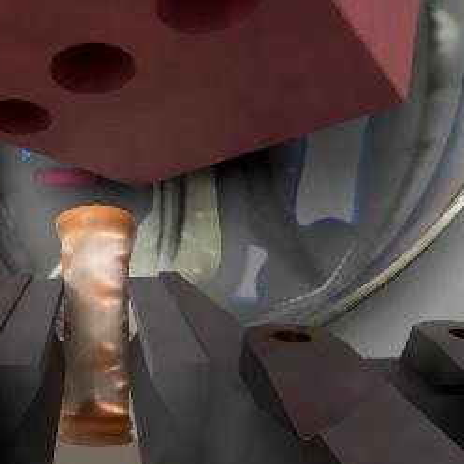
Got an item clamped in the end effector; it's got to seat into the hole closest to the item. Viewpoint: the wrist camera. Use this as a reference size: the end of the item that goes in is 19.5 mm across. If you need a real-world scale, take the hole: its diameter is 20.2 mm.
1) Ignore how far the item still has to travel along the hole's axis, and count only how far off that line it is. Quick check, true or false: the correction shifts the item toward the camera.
False
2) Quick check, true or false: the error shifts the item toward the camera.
True
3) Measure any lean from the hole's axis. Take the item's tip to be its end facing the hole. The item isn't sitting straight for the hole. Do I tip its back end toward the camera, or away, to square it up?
Away
